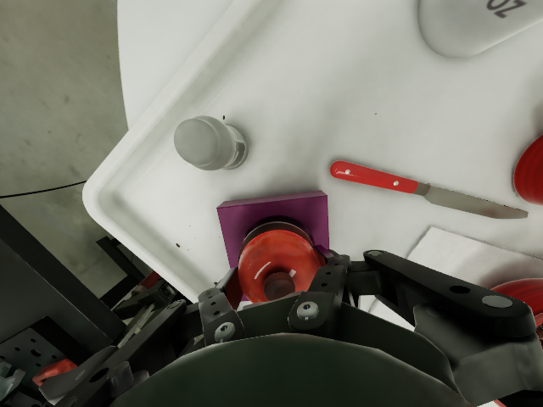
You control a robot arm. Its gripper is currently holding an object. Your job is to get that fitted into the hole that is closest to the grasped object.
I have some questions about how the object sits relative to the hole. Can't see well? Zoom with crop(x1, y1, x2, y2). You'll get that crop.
crop(200, 200, 340, 340)
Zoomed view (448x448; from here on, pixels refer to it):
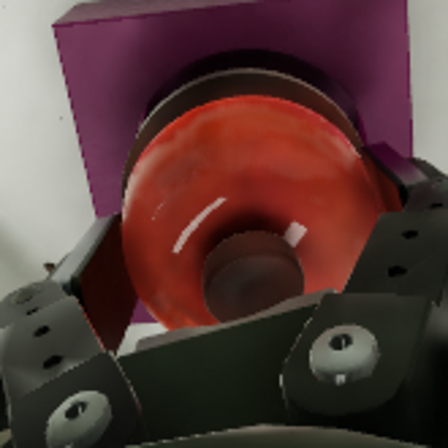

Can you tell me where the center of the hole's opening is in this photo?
(250, 158)

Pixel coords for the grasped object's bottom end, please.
(246, 187)

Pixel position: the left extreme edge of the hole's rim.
(135, 155)

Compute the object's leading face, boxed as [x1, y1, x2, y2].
[125, 68, 368, 300]

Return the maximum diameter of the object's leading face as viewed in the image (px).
244 px

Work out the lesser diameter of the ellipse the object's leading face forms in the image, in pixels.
230 px

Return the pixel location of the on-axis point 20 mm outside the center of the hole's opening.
(250, 195)

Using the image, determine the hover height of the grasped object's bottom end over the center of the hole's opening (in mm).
15.9 mm

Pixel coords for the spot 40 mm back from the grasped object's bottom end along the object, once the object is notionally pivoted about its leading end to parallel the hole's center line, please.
(244, 294)

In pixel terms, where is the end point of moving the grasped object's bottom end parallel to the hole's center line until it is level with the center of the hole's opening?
(247, 158)

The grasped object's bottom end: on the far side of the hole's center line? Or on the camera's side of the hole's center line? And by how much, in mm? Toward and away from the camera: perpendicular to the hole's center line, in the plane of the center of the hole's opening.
far side, 0.2 mm

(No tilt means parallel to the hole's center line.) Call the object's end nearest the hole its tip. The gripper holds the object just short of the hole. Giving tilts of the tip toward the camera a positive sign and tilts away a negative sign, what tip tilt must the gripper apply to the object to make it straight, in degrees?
+9°

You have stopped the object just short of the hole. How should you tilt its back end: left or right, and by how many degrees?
Left, 3°

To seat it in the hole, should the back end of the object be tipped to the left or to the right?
left

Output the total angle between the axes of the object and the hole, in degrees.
9°
